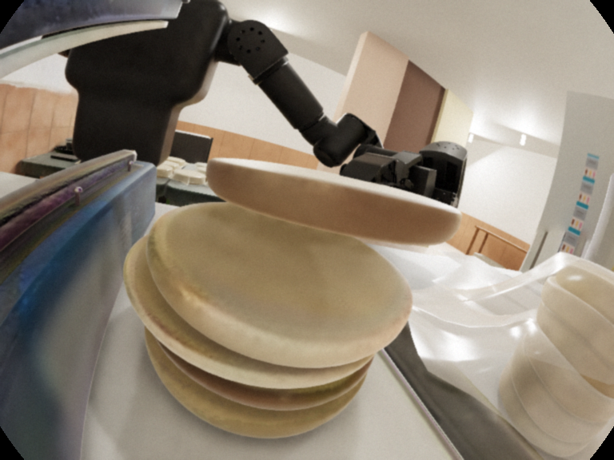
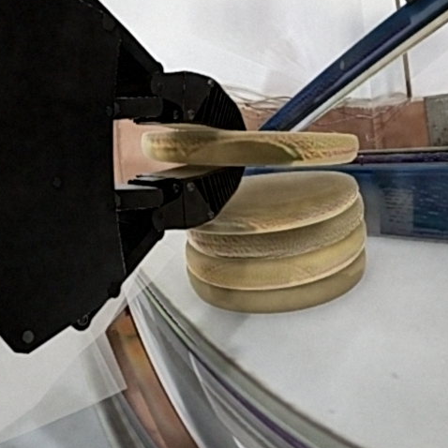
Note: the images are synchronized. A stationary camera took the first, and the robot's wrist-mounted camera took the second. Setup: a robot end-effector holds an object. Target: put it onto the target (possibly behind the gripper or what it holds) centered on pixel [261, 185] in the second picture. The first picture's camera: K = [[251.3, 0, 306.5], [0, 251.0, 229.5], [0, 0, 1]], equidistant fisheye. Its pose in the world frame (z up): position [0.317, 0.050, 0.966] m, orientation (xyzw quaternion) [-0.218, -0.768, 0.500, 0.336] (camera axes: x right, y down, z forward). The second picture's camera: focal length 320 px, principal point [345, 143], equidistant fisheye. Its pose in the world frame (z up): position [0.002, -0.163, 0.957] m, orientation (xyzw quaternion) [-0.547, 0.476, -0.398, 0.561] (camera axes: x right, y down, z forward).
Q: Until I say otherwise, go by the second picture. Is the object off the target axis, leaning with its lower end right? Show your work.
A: Lower end at [247, 157]
10 mm back along its center line: [247, 143]
If it were straight, that would be at [245, 143]
The difference has a component of 1.7 px right
At about 1.42 px/mm, that's 1.7 / 1.42 = 1.2 mm
Its back end leans asin(1.2 / 10) = 7° that way, so its lower end points left
So: no
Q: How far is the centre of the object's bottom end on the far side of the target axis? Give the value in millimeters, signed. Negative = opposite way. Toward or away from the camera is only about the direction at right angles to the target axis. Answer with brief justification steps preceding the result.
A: The second picture: lower end at [247, 157], target at [261, 185]
The first picture: lower end at [326, 202], target at [291, 243]
Let g be the gap along the axis, d the offset away from the second picture's camera, and s the offset to the right in the second picture
s ≈ -8.0 mm
In the second picture it looks 20.5 mm out along the axis: 0.99 g + 0.15 d = 20.5
In the first picture it looks 30.8 mm out along the axis: 0.94 g - 0.34 d + 0.07 s = 30.8
Solving: g = 24.4 mm, d = -24.7 mm
So: -24.7
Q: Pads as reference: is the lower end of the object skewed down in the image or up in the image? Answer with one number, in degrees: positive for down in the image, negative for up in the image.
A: 90
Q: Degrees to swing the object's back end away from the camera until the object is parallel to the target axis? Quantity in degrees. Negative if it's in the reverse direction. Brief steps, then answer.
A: If it were straight, the object would be seen about 86° from end-on
It's seen about 87° from end-on
Its back end leans 87 - 86 = 1° away from the camera, so its lower end points toward the camera
So: -1
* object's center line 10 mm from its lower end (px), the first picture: [329, 186]
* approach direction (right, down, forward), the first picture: [-0.30, 0.91, 0.28]
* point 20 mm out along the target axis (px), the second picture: [258, 160]
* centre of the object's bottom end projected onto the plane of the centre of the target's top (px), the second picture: [251, 192]
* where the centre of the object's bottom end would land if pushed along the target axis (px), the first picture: [314, 238]
